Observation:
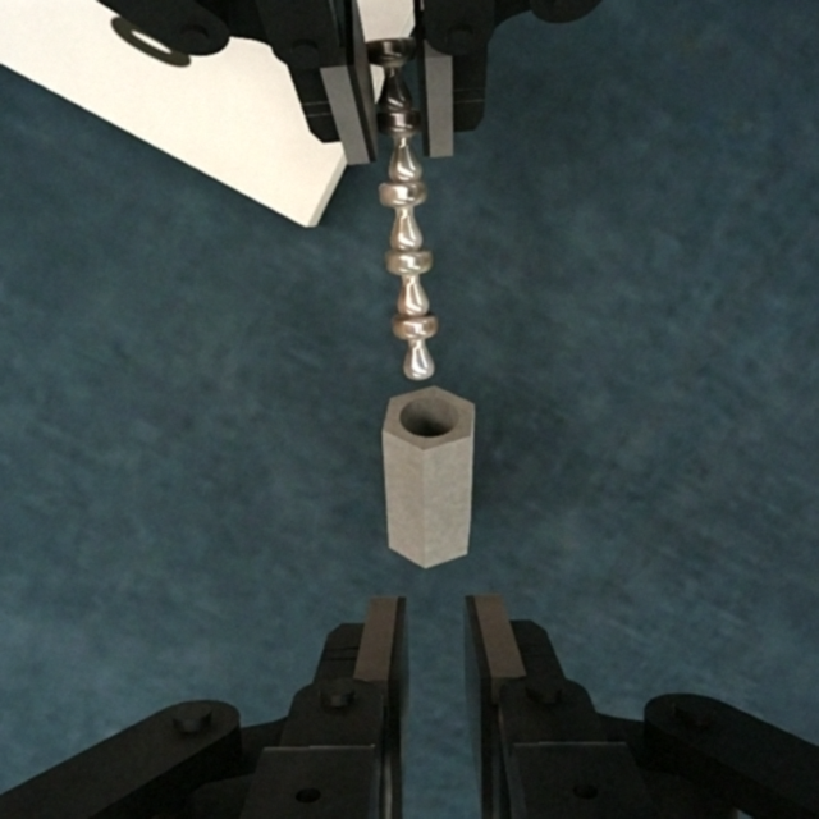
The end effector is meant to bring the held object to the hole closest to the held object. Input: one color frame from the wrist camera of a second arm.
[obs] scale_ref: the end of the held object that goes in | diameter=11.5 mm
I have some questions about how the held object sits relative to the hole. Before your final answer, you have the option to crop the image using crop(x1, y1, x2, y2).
crop(250, 190, 590, 530)
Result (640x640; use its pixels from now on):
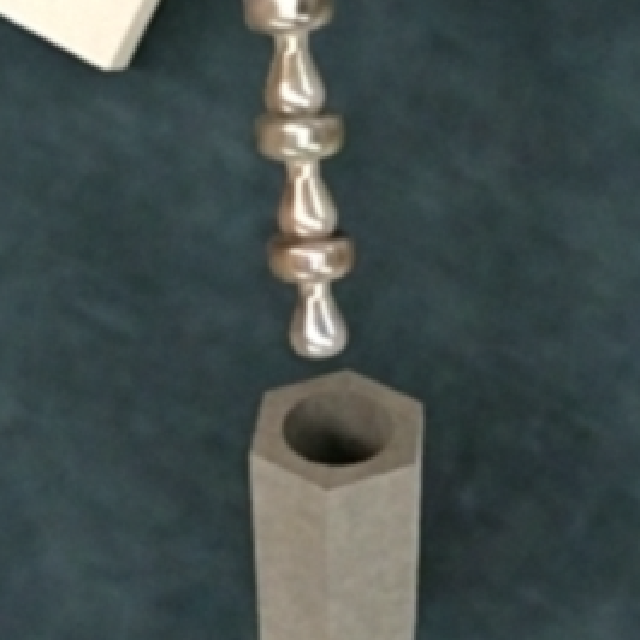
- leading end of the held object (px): (320, 352)
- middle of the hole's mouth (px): (337, 427)
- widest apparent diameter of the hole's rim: 112 px
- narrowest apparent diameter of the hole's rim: 75 px
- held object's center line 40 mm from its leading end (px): (293, 52)
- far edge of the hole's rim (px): (337, 390)
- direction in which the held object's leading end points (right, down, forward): [0.09, 0.93, 0.35]
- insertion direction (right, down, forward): [0.02, 0.76, 0.65]
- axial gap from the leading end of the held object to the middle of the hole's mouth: 0.0093 m
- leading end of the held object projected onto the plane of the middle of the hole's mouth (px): (321, 404)

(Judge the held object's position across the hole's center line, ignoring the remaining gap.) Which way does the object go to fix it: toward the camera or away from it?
Toward the camera, 4.9 mm.

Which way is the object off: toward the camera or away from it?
Away from the camera, 4.9 mm.

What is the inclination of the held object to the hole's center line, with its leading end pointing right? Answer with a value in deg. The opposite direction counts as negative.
3.9

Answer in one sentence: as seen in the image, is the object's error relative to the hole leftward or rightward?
Its error is leftward.

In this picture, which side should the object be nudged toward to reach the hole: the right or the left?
It should be nudged toward the right.

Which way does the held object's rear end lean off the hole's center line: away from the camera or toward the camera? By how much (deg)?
away, 20.3°

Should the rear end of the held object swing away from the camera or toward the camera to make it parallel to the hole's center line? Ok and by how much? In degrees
toward, 20.3°
